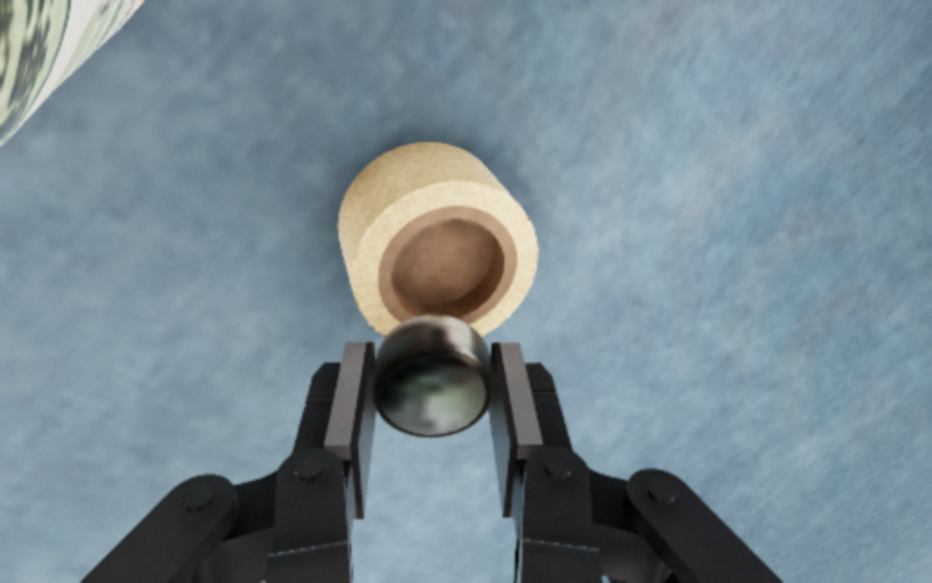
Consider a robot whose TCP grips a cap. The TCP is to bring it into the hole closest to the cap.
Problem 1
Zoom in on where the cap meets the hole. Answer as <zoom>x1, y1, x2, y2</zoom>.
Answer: <zoom>210, 200, 570, 560</zoom>
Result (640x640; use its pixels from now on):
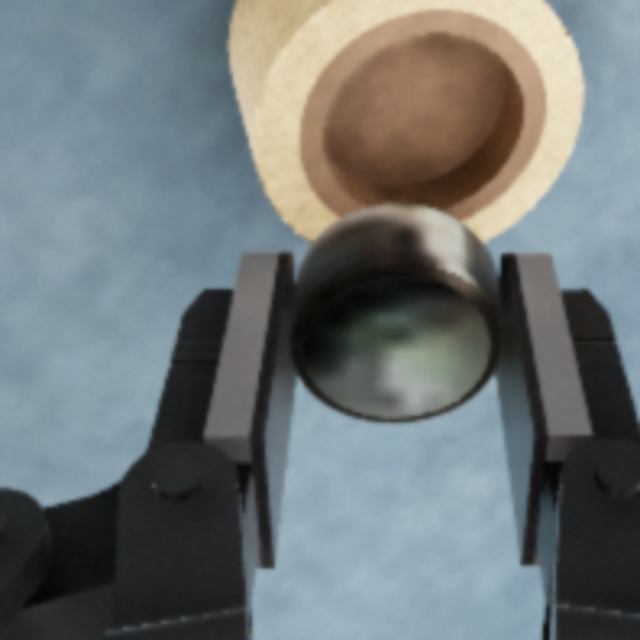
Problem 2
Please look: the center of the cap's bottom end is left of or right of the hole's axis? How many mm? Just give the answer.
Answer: Left, 13.8 mm
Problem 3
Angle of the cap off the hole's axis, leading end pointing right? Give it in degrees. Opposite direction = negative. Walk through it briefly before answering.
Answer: Leading end at (396, 285)
10 mm back along its center line: (398, 330)
If it were straight, that would be at (413, 329)
The difference has a component of 14.7 px left
At about 7.13 px/mm, that's 14.7 / 7.13 = 2.1 mm
Its rear end leans asin(2.1 / 10) = 12° that way, so its leading end points right
Answer: 12
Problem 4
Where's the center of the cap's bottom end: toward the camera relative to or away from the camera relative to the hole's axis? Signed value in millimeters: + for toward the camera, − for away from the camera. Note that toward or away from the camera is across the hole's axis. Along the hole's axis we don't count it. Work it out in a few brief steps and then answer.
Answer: Leading end at (396, 285), hole at (425, 129)
Gap along the axis ≈ 15.4 mm
Pushed straight in, it lands at (373, 226)
Its miss has a component of 66.2 px away from the camera
Scale that way ≈ 5.19 px/mm
Offset = 66.2 / 5.19 = 12.8 mm
Answer: -12.8
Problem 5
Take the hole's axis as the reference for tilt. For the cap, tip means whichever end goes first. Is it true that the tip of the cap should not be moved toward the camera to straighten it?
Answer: No
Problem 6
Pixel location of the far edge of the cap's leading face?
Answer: (429, 356)
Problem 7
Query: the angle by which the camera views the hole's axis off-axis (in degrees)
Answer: 34°
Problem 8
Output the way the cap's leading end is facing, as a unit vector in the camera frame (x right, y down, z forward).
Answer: [-0.07, -0.54, 0.84]
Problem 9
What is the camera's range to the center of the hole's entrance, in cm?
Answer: 16.8 cm
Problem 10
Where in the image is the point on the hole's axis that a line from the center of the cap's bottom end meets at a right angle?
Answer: (454, 183)
